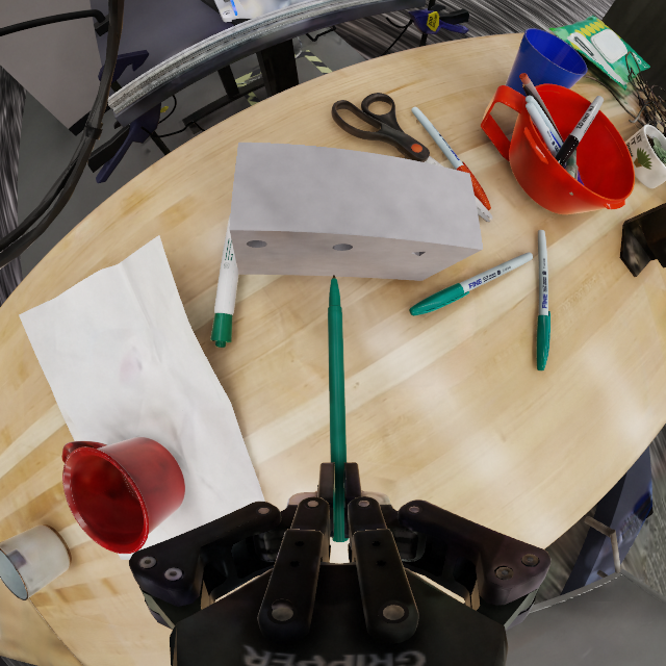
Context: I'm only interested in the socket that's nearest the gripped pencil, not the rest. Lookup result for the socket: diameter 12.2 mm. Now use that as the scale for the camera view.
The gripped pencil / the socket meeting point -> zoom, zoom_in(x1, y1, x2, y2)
zoom_in(260, 210, 390, 340)
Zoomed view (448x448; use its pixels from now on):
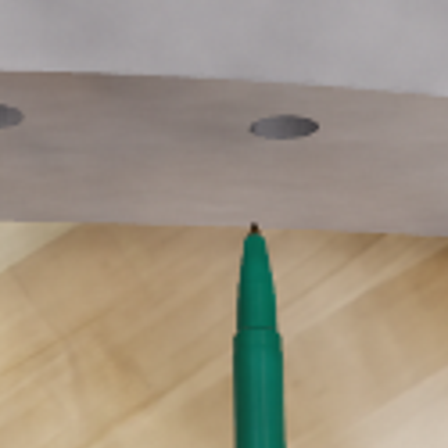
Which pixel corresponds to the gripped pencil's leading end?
(254, 222)
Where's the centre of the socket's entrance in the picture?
(284, 127)
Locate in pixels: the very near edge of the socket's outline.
(284, 115)
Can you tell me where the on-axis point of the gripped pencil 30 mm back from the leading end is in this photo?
(258, 386)
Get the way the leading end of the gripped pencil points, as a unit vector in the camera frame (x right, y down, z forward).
[-0.02, -0.95, 0.32]
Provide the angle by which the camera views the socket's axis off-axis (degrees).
69.9 degrees
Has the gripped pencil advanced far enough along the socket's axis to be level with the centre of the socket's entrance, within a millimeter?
no
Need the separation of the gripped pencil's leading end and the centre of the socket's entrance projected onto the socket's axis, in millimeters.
17.4 mm
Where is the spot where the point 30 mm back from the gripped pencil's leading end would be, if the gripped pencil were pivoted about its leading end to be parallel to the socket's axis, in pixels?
(258, 396)
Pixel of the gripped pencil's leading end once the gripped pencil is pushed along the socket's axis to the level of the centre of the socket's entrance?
(252, 127)
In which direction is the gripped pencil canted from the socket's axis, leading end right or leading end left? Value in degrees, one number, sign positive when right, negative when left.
-0.4
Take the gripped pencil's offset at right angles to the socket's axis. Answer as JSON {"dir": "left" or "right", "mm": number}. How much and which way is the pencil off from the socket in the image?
{"dir": "left", "mm": 5.6}
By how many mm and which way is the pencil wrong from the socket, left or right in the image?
5.6 mm left
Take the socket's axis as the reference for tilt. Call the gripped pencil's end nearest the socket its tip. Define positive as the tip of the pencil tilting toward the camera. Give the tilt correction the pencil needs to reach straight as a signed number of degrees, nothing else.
13.4
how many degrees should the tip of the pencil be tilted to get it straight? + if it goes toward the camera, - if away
+13.4°
